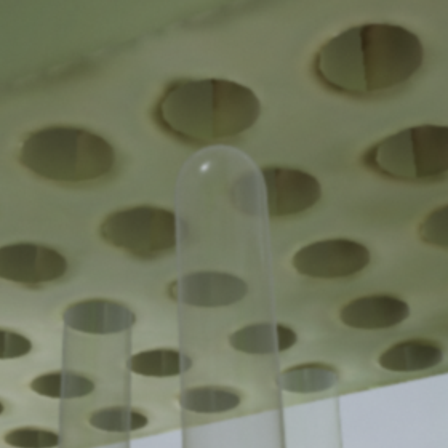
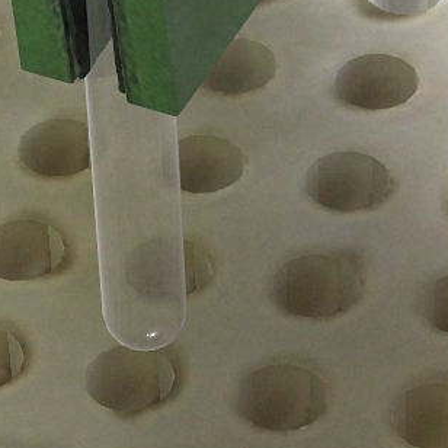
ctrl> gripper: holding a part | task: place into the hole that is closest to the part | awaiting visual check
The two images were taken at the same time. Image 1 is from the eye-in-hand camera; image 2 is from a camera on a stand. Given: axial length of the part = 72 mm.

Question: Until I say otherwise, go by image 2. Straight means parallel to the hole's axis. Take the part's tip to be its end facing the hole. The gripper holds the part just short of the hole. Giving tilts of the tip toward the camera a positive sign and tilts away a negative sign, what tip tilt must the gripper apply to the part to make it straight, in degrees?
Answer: -2°

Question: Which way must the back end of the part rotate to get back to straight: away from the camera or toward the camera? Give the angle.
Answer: Toward the camera, 2°

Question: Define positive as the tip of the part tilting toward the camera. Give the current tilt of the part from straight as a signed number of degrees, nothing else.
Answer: 2

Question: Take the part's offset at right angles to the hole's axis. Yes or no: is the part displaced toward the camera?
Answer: No

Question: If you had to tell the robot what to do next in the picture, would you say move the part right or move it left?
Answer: I'd say move it left.

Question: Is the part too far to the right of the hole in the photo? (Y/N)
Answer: Y

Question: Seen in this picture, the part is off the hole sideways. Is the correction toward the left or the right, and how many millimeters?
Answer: Toward the left, 2.7 mm
